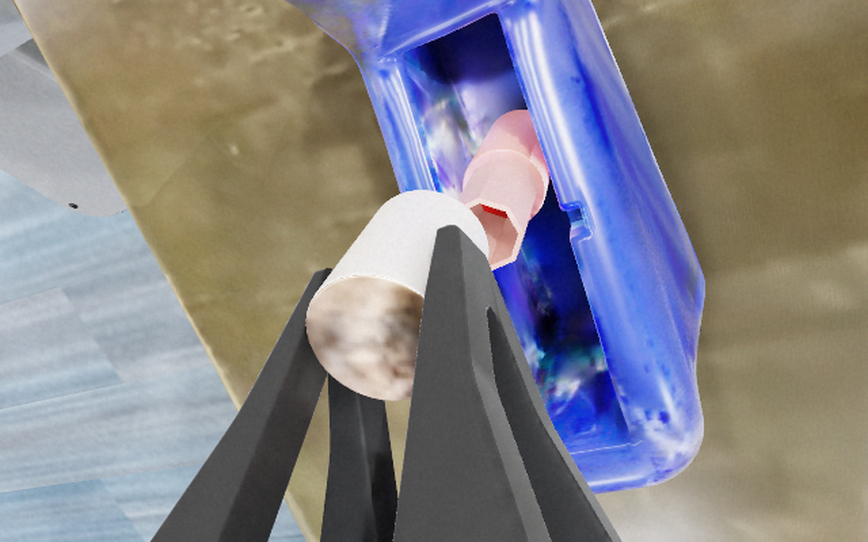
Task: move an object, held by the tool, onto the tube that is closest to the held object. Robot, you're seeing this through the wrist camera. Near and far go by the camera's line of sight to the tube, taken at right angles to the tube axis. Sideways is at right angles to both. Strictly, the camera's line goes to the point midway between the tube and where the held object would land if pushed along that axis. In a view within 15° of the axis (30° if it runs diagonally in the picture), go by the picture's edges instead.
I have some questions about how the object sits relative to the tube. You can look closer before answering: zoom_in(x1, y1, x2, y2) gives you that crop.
zoom_in(270, 0, 700, 430)
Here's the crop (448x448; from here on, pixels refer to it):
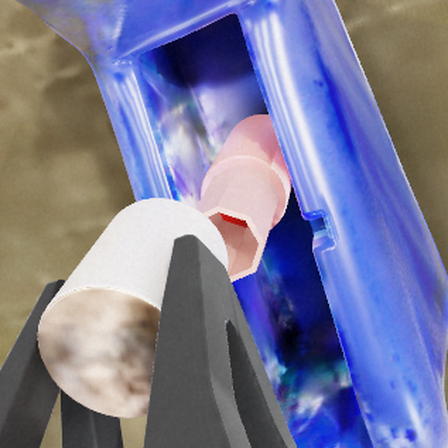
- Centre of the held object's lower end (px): (165, 256)
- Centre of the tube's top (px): (222, 245)
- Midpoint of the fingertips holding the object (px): (134, 272)
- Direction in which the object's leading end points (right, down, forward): [0.24, -0.48, 0.84]
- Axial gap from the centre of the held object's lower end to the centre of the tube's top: 31.1 mm
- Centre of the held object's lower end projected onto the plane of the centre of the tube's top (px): (197, 200)
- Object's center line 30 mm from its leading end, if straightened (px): (121, 334)
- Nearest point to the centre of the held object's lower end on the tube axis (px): (196, 308)
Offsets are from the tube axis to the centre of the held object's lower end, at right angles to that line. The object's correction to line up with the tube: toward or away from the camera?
Away
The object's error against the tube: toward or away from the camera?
Toward
